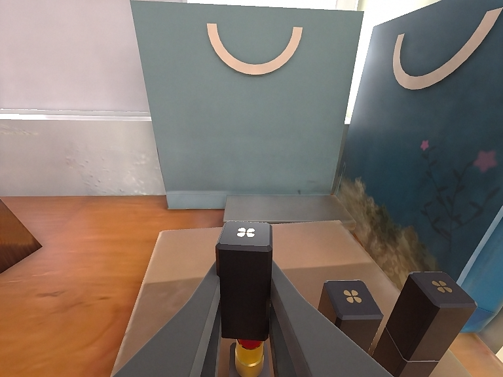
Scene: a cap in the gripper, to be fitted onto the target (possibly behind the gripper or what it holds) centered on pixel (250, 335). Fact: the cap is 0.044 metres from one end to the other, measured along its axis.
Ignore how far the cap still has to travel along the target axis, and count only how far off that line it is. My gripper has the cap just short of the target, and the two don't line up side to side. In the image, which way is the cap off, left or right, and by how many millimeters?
Left, 2.4 mm

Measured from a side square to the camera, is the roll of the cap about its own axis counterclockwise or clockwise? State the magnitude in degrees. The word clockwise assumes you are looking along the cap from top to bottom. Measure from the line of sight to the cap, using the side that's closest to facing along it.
clockwise, 5 degrees

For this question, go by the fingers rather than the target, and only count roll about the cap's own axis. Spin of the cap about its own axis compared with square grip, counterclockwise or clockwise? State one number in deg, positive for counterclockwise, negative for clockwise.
-7

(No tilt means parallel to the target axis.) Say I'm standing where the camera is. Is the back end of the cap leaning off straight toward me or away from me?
Away

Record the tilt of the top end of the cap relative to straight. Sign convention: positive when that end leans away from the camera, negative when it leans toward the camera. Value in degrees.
7°

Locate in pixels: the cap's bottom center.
(245, 318)

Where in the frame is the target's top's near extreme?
(250, 350)

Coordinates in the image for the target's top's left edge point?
(236, 334)

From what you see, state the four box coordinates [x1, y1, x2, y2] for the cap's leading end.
[218, 298, 268, 341]

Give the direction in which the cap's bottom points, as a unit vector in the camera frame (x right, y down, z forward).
[-0.01, 0.95, 0.32]
